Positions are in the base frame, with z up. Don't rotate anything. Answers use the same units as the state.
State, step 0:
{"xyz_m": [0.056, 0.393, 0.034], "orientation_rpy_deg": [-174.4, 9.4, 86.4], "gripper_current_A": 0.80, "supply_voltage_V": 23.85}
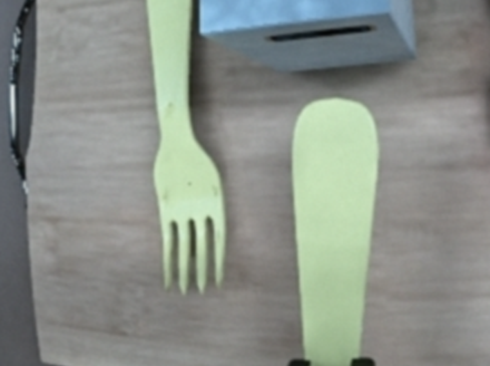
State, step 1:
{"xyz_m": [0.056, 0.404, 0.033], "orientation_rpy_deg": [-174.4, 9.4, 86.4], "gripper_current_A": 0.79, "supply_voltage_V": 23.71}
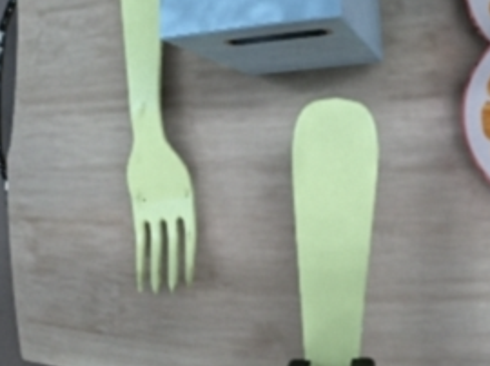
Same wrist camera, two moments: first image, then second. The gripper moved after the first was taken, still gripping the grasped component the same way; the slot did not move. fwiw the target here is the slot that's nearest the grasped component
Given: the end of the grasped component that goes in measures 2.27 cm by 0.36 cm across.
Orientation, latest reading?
[-174.4, 9.4, 86.4]
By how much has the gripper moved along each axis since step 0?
[0.000, 0.011, -0.001]
